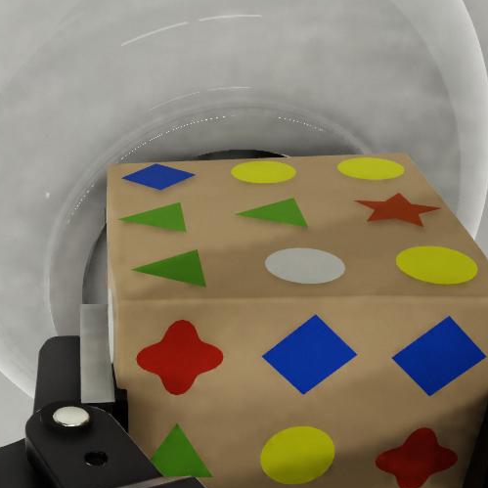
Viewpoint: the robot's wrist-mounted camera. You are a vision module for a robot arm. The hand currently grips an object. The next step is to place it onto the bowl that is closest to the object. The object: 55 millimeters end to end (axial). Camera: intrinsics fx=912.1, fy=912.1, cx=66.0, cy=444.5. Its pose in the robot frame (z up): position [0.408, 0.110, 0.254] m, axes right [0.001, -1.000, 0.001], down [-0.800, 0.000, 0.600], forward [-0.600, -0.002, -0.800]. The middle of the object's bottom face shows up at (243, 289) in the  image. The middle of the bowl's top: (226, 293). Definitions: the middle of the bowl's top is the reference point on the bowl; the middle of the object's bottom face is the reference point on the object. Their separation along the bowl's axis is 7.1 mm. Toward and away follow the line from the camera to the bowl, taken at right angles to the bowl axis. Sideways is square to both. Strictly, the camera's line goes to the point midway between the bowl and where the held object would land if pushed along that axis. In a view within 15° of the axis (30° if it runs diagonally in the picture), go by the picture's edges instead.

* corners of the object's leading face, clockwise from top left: (105, 161), (405, 149), (360, 398), (109, 405)
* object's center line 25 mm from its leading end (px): (264, 354)
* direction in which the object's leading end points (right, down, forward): [0.01, -0.60, 0.80]
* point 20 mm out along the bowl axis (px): (241, 342)
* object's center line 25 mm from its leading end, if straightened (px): (265, 355)
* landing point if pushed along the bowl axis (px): (238, 273)
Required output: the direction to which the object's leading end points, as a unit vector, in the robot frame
[0.00, -0.01, -1.00]
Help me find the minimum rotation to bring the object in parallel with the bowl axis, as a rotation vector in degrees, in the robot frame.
[1, 0, 0]
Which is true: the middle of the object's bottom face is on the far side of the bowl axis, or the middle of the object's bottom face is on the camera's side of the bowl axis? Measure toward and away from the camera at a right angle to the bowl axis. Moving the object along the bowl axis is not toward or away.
camera's side
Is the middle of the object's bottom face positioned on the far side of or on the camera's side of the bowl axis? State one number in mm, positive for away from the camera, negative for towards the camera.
-3.5
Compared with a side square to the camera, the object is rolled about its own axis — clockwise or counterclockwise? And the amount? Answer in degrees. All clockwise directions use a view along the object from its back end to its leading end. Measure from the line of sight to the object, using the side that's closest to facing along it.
19.5° clockwise
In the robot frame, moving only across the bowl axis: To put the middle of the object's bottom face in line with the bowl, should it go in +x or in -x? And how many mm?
4.5 mm -x
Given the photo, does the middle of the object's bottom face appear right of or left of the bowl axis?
right
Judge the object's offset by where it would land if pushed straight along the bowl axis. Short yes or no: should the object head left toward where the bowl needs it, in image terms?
Yes
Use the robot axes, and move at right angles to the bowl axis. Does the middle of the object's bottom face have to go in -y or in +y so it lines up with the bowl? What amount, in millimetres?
1.8 mm +y
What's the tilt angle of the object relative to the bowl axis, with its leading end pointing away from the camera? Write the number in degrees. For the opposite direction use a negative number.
0.5
